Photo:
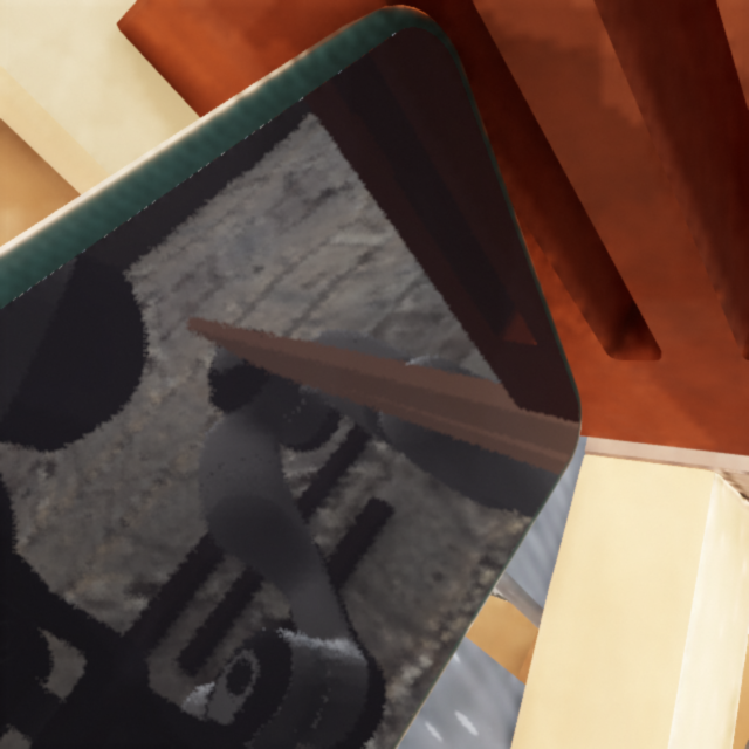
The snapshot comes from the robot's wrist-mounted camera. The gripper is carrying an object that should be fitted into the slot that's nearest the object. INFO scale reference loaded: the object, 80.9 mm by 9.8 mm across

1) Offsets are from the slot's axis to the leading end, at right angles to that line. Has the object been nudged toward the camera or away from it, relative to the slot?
Away from it
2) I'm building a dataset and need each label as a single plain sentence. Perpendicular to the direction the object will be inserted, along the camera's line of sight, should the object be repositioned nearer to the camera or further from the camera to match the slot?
It should be repositioned nearer to the camera.
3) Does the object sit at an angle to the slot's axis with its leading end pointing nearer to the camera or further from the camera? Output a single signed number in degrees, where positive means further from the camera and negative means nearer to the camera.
+8
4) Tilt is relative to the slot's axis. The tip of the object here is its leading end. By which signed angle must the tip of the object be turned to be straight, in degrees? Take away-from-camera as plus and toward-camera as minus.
-8°
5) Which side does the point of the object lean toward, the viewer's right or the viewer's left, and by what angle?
The viewer's right, 11°
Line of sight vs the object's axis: 46°
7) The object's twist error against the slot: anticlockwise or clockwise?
The twist error is clockwise.
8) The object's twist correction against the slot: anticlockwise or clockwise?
The twist correction is anticlockwise.
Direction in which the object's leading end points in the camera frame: [0.59, -0.66, 0.46]
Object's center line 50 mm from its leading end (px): x=314, y=478
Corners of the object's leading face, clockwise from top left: x=403, y=42, x=454, y=20, x=588, y=407, x=545, y=400
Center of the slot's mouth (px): x=549, y=209
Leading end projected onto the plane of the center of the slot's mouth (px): x=525, y=220
